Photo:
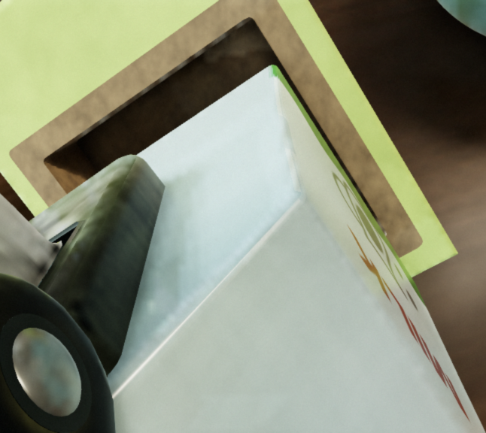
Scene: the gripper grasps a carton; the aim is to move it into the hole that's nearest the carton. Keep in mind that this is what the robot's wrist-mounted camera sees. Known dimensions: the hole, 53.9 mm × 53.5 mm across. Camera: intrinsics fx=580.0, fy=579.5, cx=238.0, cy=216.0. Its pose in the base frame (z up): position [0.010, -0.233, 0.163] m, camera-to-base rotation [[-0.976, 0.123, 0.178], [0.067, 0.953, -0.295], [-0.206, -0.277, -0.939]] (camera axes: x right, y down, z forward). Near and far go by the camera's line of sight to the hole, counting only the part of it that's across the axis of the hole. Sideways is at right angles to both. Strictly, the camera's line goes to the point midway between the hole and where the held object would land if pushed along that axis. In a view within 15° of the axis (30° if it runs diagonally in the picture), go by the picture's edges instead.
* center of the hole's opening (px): (213,198)
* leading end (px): (231,253)
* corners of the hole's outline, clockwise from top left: (41,160), (250,13), (390,238), (183,348)
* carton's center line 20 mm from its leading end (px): (228,315)
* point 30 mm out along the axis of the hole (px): (186,253)
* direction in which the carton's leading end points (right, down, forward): [0.01, -0.42, 0.91]
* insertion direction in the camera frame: [0.11, -0.33, 0.94]
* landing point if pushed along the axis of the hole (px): (241,220)
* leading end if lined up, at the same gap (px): (199,228)
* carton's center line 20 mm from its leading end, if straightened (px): (215,304)
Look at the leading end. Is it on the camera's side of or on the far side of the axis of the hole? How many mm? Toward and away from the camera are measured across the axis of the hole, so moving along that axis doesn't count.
far side, 2.3 mm
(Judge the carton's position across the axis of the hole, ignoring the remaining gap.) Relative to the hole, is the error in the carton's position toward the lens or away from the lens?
Away from the lens
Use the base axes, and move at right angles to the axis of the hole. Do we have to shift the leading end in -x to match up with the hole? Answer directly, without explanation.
no
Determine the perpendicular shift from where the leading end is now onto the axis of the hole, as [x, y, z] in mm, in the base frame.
[5.0, -4.6, 3.4]
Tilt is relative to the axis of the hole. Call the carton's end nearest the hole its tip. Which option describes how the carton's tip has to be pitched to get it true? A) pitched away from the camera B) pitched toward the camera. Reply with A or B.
A
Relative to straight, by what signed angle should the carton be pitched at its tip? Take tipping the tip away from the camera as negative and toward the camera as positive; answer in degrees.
-3°
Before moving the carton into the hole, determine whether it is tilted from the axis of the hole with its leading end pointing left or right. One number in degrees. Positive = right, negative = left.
-7
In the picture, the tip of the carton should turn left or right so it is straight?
right
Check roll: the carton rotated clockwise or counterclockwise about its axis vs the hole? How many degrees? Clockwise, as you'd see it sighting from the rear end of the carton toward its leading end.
0°
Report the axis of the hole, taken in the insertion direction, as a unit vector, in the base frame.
[0.02, -0.58, -0.81]
